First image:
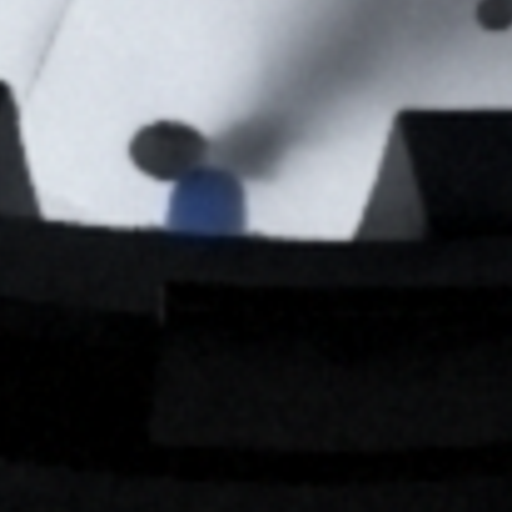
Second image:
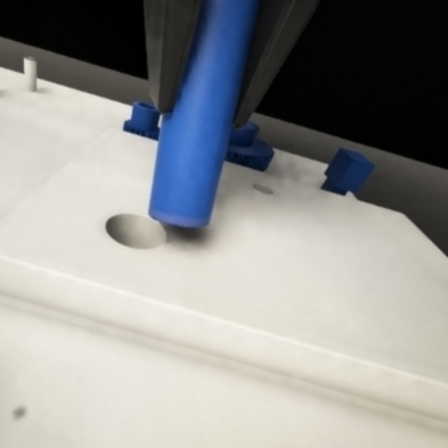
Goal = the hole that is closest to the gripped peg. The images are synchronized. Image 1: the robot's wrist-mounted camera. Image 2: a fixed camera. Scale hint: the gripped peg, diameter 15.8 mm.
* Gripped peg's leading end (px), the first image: (207, 201)
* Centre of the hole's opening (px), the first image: (170, 152)
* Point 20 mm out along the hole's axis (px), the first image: (160, 219)
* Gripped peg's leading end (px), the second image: (178, 220)
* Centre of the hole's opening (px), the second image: (136, 229)
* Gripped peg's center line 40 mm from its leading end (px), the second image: (213, 28)
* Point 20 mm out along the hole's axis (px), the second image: (152, 158)
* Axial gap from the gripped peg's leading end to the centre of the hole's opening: 0.79 cm
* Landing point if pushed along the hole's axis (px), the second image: (170, 244)
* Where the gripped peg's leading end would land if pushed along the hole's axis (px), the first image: (209, 176)
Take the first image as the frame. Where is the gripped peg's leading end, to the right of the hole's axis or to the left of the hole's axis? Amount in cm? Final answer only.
Right, 0.88 cm
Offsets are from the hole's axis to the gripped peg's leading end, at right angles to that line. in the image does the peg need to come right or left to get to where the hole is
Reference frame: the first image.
left
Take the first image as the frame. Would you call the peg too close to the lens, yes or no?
No
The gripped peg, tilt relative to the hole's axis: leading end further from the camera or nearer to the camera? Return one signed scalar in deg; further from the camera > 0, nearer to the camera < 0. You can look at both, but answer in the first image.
20
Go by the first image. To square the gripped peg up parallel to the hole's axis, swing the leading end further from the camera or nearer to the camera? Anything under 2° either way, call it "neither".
Nearer
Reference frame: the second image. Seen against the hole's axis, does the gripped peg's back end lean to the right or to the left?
Left
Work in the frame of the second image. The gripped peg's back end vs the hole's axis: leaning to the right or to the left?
Left
